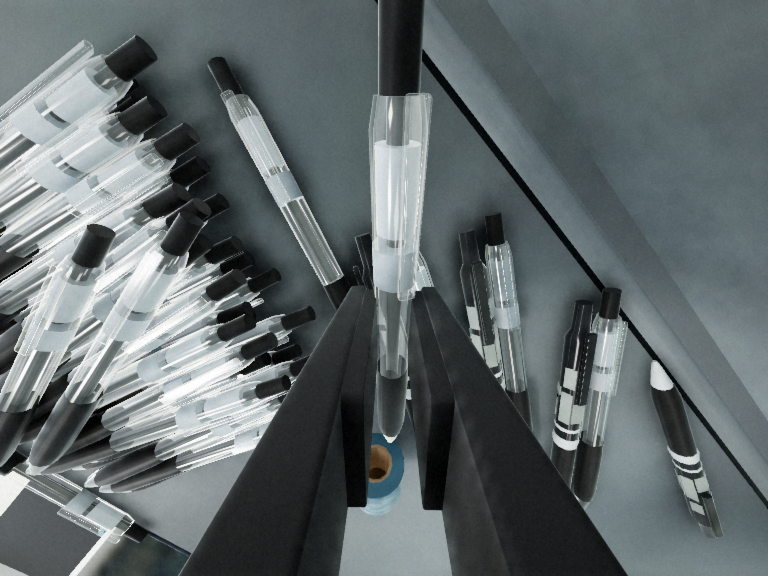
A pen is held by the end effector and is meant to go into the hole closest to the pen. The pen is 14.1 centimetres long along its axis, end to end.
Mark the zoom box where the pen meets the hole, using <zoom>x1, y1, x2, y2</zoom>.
<zoom>330, 370, 440, 480</zoom>
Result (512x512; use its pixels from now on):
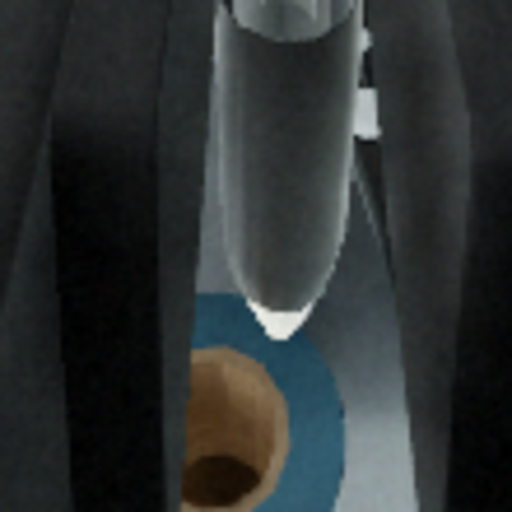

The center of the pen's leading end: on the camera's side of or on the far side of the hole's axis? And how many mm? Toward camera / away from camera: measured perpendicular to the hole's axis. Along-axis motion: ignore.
far side, 8.4 mm

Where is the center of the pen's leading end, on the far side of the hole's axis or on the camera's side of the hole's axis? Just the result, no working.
far side

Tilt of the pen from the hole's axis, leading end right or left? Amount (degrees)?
0.0°

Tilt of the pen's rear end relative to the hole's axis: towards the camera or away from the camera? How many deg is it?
away, 2.2°

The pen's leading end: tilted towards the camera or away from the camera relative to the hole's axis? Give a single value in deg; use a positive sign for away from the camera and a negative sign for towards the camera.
-2.2

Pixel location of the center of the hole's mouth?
[211, 431]

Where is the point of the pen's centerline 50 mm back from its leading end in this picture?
[287, 35]

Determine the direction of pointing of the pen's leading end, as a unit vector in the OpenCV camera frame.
[0.00, 0.78, 0.62]

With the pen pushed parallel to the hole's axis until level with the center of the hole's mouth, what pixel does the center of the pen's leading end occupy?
[280, 334]

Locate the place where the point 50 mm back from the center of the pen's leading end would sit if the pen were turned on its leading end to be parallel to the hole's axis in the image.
[289, 59]
